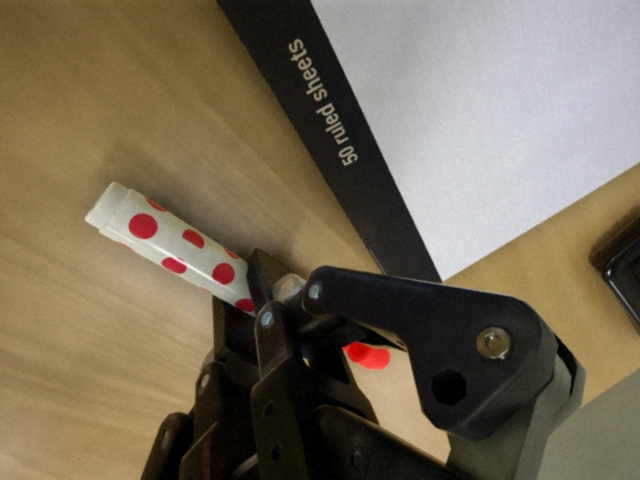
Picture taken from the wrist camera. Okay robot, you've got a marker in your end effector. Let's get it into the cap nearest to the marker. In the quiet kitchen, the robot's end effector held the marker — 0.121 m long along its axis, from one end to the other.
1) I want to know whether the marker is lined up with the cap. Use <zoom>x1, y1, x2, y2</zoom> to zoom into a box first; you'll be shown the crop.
<zoom>310, 290, 410, 390</zoom>
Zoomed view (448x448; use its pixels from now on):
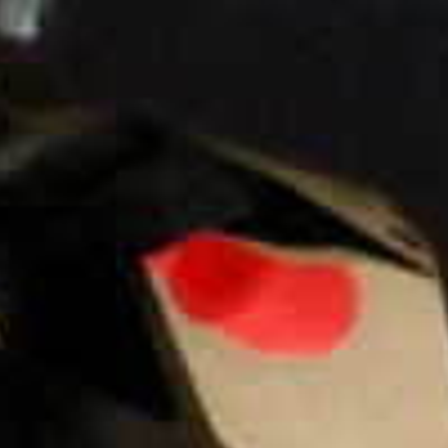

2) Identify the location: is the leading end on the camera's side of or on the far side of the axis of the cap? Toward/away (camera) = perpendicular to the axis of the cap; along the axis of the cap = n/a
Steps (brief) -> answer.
Leading end at (158, 253), cap at (222, 247)
Gap along the axis ≈ 11.9 mm
Pushed straight in, it lands at (225, 292)
Its miss has a component of 23.8 px towards the camera
Scale that way ≈ 6.44 px/mm
Offset = 23.8 / 6.44 = 3.7 mm
Answer: Camera's side
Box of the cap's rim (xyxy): [177, 193, 268, 305]
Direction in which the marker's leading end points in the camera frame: [0.67, 0.53, 0.51]
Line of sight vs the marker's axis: 46 deg
